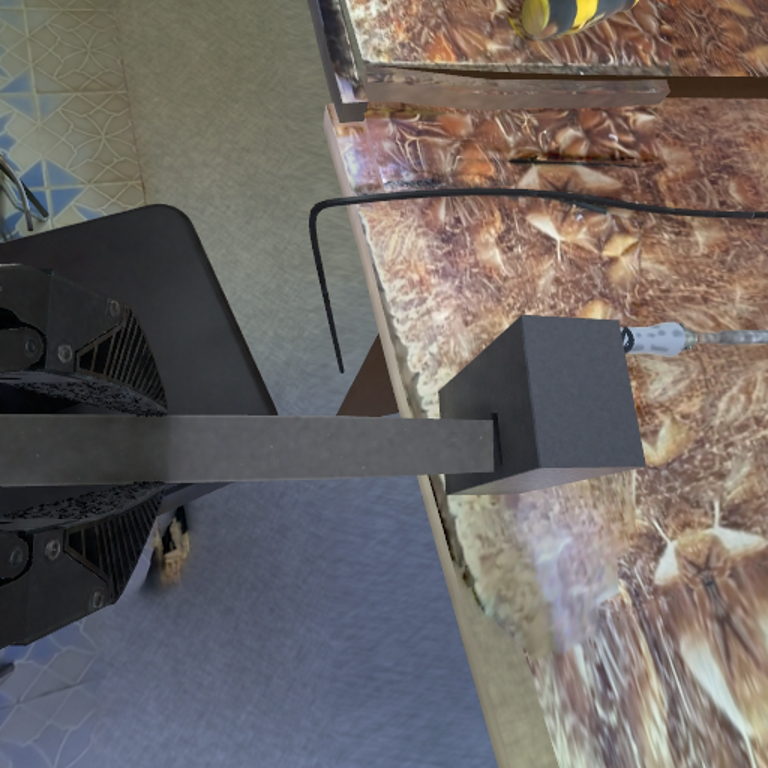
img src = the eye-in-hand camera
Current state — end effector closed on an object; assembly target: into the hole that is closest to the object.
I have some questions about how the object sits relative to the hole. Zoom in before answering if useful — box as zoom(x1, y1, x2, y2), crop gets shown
zoom(310, 310, 600, 600)
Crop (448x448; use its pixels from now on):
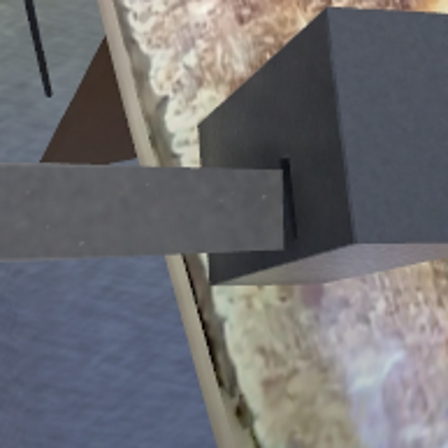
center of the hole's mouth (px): (288, 197)
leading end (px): (279, 209)
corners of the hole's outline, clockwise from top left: (279, 158), (288, 153), (297, 238), (287, 242)
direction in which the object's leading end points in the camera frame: [0.98, 0.01, 0.21]
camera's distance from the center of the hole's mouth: 23.0 cm

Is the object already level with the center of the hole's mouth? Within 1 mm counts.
no
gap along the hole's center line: 3 mm
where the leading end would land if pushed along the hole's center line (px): (289, 209)
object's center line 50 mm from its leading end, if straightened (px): (101, 209)

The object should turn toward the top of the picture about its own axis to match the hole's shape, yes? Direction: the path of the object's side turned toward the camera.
yes

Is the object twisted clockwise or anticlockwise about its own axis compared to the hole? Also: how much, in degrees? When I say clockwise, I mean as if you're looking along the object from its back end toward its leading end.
clockwise, 12°
